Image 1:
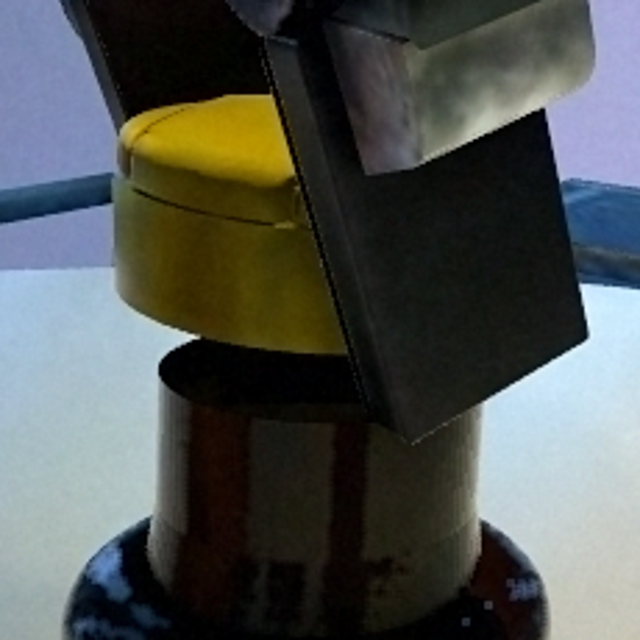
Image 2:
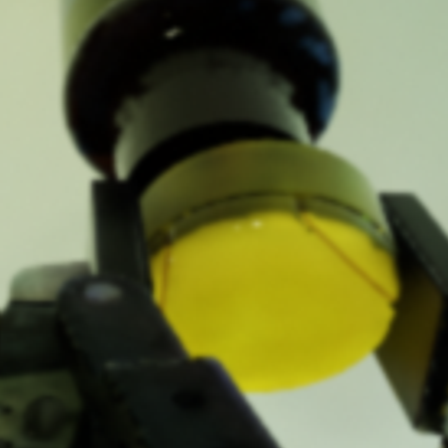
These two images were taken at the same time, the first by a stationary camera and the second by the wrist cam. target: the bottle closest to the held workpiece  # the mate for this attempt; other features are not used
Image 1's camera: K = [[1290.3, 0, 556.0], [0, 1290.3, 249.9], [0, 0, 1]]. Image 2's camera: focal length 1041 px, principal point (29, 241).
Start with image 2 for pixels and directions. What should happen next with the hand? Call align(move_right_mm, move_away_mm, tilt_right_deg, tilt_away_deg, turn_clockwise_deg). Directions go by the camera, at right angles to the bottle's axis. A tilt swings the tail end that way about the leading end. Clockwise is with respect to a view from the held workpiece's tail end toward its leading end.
align(-4.0, -2.6, 3, 1, 0)
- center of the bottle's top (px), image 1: (326, 367)
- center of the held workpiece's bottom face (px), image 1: (317, 286)
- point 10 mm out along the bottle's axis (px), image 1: (330, 271)
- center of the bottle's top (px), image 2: (219, 197)
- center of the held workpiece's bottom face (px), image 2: (253, 235)
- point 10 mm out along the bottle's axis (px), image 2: (228, 242)
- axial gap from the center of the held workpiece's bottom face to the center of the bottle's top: 7.2 mm
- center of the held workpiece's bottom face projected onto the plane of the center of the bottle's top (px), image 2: (246, 203)
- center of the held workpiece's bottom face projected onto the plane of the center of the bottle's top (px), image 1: (314, 354)
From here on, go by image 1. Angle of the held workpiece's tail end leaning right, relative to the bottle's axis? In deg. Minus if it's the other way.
1.7
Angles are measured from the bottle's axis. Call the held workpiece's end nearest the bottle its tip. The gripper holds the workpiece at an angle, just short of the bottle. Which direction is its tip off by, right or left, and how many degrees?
Left, 1.7 degrees
